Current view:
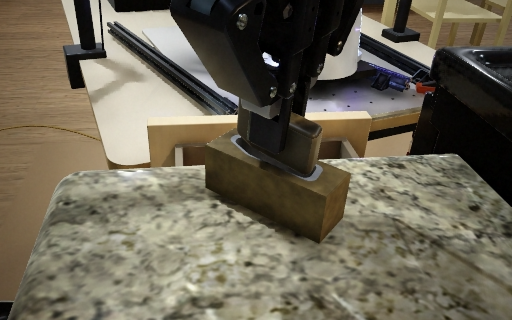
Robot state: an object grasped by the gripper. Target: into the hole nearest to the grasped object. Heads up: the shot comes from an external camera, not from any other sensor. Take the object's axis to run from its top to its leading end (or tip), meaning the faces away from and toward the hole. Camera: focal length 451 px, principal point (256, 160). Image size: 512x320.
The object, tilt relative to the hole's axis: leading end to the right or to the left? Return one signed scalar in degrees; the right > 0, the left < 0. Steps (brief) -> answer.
Leading end at (272, 151)
10 mm back along its center line: (274, 138)
If it were straight, that would be at (273, 136)
The difference has a component of 0.8 px to the right
At about 1.77 px/mm, that's 0.8 / 1.77 = 0.5 mm
Its top leans asin(0.5 / 10) = 3° that way, so its leading end points to the left
Answer: -3

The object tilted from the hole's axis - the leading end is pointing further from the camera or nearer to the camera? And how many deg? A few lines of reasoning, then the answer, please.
Leading end at (272, 151)
10 mm back along its center line: (274, 138)
If it were straight, that would be at (273, 136)
The difference has a component of 1.0 px nearer to the camera
At about 0.86 px/mm, that's 1.0 / 0.86 = 1.2 mm
Its top leans asin(1.2 / 10) = 7° that way, so its leading end points further from the camera
Answer: 7 degrees further
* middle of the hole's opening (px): (272, 156)
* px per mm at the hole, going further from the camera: 0.9
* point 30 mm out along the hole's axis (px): (275, 109)
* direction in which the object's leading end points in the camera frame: [-0.08, 0.77, 0.63]
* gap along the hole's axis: 3.0 mm
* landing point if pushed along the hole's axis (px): (272, 156)
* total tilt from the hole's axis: 7 degrees
